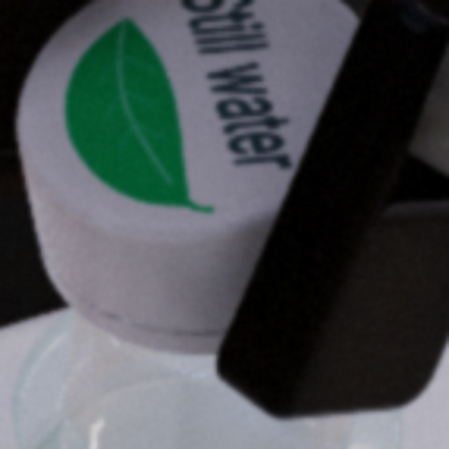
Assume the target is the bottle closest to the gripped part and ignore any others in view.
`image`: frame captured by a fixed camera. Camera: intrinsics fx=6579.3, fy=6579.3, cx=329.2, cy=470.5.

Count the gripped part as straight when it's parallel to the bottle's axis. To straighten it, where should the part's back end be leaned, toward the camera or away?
It should be leaned away from the camera.
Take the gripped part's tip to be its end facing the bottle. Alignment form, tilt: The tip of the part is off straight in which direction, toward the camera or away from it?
The tip is off straight by 8.6° away from the camera.
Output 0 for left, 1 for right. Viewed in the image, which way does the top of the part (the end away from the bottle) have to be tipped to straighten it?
1
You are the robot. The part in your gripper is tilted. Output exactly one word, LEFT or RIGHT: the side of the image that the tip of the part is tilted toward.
RIGHT
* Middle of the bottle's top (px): [221, 281]
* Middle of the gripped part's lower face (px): [225, 210]
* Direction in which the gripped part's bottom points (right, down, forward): [0.14, 0.61, 0.78]
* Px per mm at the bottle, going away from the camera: 7.7
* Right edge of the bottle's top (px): [367, 296]
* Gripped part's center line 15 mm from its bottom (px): [198, 97]
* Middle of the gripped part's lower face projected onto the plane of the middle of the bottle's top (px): [220, 267]
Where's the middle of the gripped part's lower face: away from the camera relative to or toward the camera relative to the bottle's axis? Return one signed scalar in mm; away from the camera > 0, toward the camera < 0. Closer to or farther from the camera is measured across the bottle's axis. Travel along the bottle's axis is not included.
1.8
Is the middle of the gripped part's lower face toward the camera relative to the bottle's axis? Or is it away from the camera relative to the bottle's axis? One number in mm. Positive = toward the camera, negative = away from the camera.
-1.8
